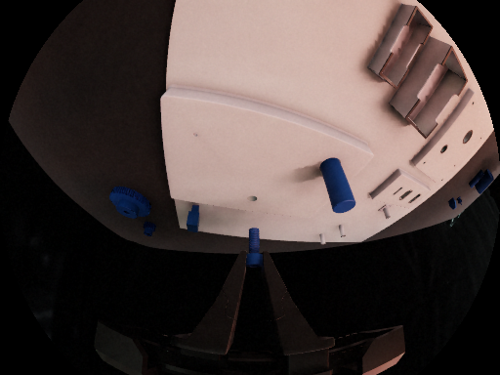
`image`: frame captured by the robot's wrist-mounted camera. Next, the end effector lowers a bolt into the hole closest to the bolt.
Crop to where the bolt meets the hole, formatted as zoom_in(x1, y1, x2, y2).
zoom_in(180, 180, 290, 290)
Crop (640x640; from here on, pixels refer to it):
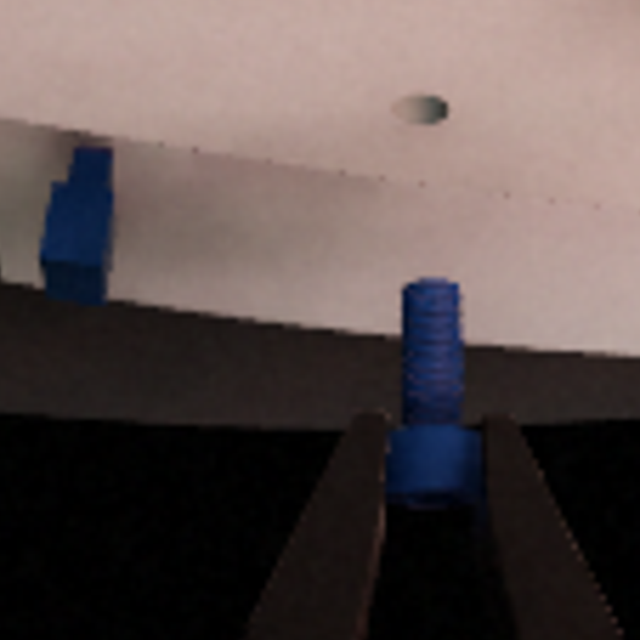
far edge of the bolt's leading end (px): (431, 301)
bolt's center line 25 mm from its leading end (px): (432, 473)
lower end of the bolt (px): (431, 290)
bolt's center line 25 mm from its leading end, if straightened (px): (432, 473)
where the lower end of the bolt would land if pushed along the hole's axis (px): (430, 90)
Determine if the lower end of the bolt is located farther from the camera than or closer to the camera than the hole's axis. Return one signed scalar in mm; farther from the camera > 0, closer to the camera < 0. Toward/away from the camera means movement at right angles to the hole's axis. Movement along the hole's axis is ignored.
-5.5
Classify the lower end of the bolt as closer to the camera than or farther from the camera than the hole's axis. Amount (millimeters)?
closer, 5.5 mm
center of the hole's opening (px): (419, 110)
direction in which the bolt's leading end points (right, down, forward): [0.01, -0.80, 0.60]
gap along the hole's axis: 32.1 mm
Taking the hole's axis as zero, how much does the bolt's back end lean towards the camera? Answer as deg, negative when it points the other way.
0.2
